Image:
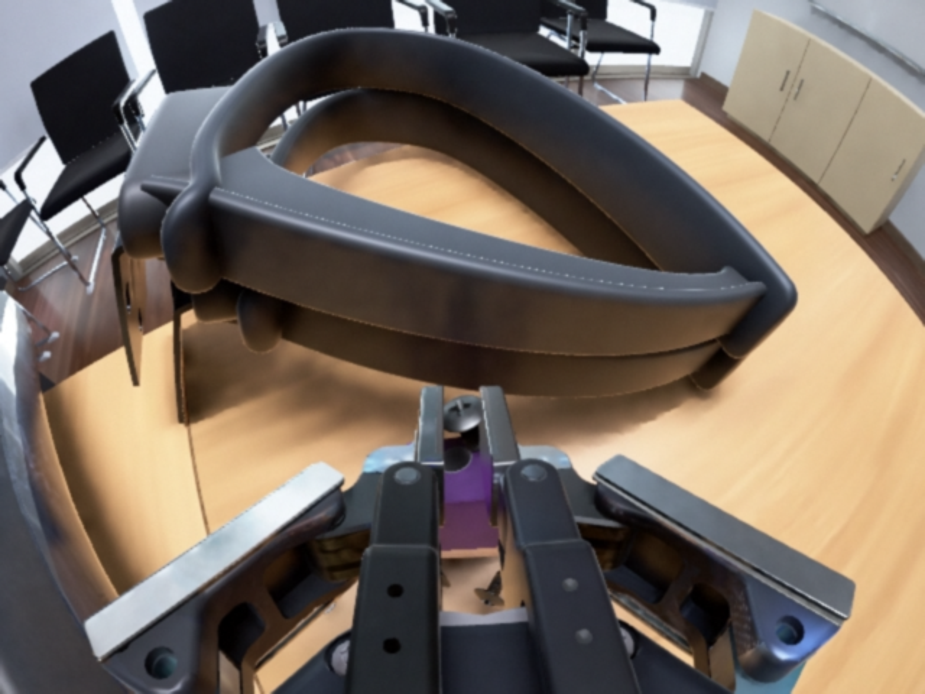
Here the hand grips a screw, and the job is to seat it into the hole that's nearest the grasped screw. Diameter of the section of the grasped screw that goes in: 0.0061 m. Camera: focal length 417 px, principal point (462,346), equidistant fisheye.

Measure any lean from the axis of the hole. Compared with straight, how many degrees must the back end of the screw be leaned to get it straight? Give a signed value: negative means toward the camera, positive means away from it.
+5°
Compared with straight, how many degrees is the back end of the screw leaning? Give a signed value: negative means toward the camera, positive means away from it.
-5°
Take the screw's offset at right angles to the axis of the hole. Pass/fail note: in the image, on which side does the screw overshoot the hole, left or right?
Right
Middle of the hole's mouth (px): (454,459)
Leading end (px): (476,446)
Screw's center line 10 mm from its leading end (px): (467,426)
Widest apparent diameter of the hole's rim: 33 px
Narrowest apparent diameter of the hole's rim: 22 px
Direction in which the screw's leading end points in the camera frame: [0.28, 0.78, 0.57]
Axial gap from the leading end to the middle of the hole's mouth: 2 mm
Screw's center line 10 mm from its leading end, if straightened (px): (467,424)
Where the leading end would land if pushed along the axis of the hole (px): (477,450)
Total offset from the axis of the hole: 8 mm
